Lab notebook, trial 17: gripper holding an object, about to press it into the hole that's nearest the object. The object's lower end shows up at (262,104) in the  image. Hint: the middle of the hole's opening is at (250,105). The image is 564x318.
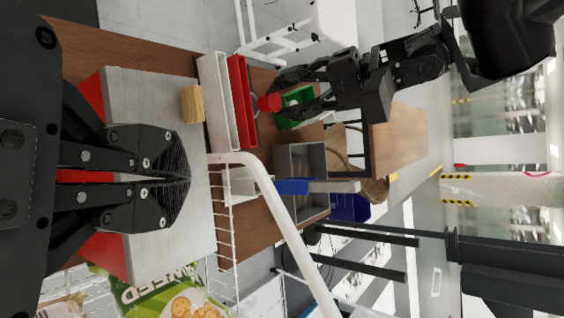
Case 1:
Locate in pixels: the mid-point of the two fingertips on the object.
(269,103)
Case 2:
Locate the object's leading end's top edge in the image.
(260,96)
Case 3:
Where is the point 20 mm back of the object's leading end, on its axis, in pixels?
(270,102)
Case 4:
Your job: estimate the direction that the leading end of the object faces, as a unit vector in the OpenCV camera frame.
[-0.77, 0.02, 0.64]
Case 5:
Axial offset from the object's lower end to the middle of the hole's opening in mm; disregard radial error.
Unclear at this size: roughly 4 to 61 mm. A closer look would help.
